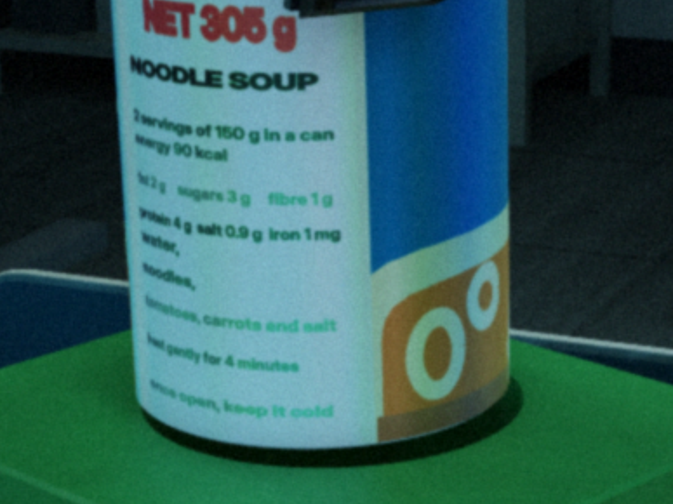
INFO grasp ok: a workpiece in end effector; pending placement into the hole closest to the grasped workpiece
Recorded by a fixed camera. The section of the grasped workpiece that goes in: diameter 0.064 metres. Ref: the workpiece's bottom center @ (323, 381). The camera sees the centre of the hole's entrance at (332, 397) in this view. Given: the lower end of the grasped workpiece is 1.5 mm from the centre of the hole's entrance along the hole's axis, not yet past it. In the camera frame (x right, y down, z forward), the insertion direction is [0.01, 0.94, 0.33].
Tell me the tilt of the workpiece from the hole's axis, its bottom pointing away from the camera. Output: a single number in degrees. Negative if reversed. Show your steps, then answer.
Bottom at (323, 381)
50 mm back along its center line: (313, 96)
If it were straight, that would be at (316, 95)
The difference has a component of 0.3 px nearer to the camera
At about 1.33 px/mm, that's 0.3 / 1.33 = 0.2 mm
Its top leans asin(0.2 / 50) = 0° that way
Answer: 0

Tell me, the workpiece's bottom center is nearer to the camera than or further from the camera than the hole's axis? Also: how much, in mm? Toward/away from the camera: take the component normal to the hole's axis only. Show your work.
Bottom at (323, 381), hole at (332, 397)
Gap along the axis ≈ 1.5 mm
Pushed straight in, it lands at (323, 389)
Its miss has a component of 7.7 px further from the camera
Scale that way ≈ 1.99 px/mm
Offset = 7.7 / 1.99 = 3.9 mm
Answer: Further, 3.9 mm

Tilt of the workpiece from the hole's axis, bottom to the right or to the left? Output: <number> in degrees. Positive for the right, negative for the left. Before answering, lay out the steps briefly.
Bottom at (323, 381)
50 mm back along its center line: (313, 96)
If it were straight, that would be at (316, 95)
The difference has a component of 3.1 px to the left
At about 6.08 px/mm, that's 3.1 / 6.08 = 0.5 mm
Its top leans asin(0.5 / 50) = 1° that way, so its bottom points to the right
Answer: 1

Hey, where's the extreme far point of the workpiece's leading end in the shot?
(322, 322)

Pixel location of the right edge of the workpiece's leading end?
(509, 375)

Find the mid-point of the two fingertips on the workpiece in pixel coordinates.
(370, 16)

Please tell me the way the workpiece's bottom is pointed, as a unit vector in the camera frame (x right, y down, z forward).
[0.02, 0.94, 0.33]

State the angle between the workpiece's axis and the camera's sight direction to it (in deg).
70°

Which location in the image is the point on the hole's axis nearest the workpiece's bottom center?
(332, 389)
